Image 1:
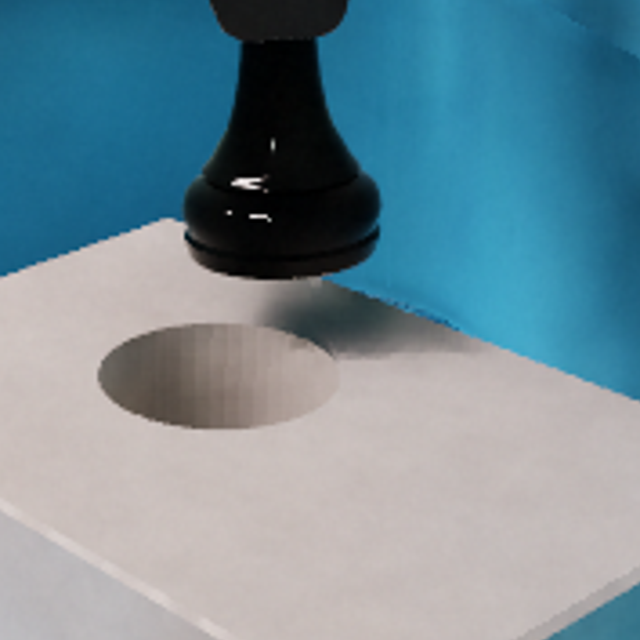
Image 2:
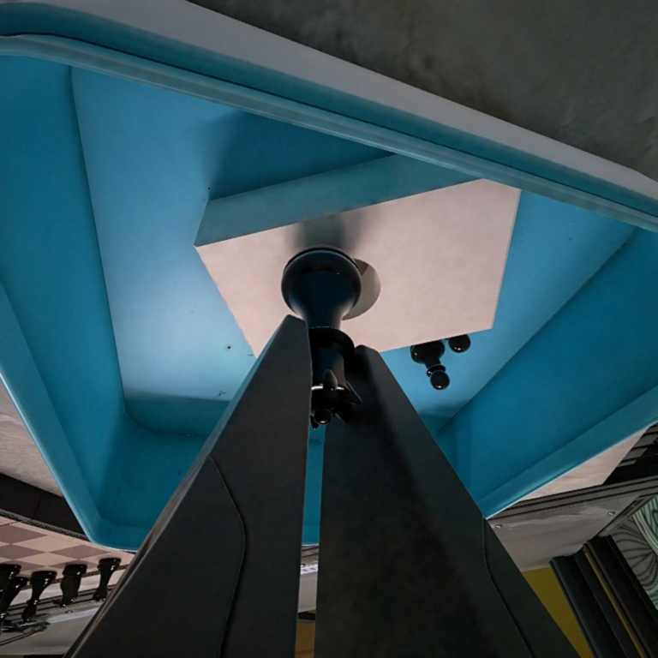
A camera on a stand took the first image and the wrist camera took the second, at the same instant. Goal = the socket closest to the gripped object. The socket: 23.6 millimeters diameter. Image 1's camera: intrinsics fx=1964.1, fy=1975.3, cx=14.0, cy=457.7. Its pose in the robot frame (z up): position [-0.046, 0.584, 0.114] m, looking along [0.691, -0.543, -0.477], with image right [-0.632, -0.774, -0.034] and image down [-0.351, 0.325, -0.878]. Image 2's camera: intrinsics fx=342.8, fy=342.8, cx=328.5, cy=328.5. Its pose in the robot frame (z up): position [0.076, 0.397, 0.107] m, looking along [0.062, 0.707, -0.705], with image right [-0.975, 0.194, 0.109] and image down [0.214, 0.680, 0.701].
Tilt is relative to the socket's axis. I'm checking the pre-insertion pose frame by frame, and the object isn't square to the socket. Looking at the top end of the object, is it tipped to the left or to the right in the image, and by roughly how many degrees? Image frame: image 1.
To the left, about 3°

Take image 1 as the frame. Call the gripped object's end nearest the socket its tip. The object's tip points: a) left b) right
b

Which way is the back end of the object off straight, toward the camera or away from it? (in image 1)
Away from the camera, by 4°.

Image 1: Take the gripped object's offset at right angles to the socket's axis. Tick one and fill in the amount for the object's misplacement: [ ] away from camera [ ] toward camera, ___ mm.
Away from camera, 12.0 mm

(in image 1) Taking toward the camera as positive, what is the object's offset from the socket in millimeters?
-12.0 mm

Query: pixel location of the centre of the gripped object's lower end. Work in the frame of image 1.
(282, 250)

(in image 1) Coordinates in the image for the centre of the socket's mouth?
(218, 373)

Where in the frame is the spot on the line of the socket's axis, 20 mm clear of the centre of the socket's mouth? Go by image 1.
(221, 179)

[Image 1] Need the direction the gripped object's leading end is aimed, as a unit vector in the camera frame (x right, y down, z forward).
[0.07, 0.91, 0.41]

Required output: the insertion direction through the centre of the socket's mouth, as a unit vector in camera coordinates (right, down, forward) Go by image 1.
[0.03, 0.88, 0.48]

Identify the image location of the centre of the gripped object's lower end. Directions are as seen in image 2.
(321, 276)

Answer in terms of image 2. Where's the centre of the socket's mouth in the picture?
(341, 291)

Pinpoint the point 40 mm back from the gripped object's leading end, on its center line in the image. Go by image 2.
(323, 416)

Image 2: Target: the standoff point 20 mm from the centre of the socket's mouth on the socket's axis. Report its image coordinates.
(352, 340)

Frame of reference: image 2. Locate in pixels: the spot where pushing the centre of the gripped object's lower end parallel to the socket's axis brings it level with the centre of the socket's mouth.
(318, 259)

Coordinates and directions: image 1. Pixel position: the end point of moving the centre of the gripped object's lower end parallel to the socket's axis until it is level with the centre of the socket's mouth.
(279, 323)

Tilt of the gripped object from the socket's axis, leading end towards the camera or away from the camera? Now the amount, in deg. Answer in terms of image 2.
away, 1 deg
